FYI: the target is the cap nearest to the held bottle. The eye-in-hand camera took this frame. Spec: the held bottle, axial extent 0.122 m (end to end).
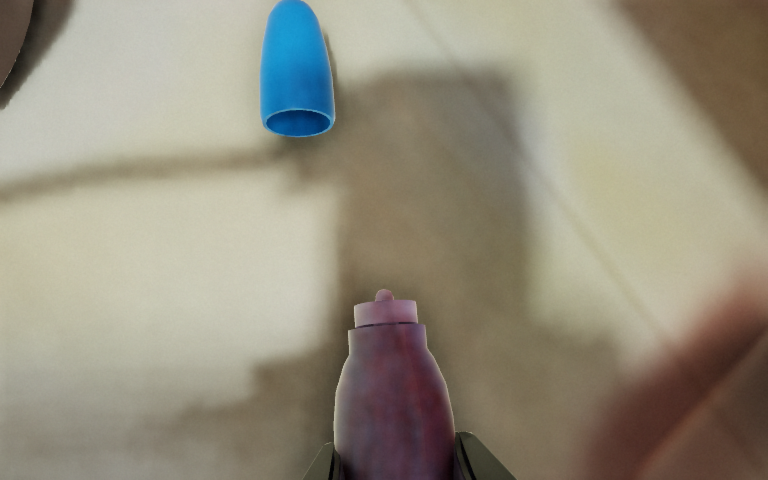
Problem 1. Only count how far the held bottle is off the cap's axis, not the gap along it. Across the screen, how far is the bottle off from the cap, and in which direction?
15.8 mm to the right
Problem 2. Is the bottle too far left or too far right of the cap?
right
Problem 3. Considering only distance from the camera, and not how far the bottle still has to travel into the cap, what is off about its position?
It is too close to the camera
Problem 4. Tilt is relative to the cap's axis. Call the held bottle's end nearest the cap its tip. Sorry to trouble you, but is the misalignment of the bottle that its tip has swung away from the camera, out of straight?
Yes
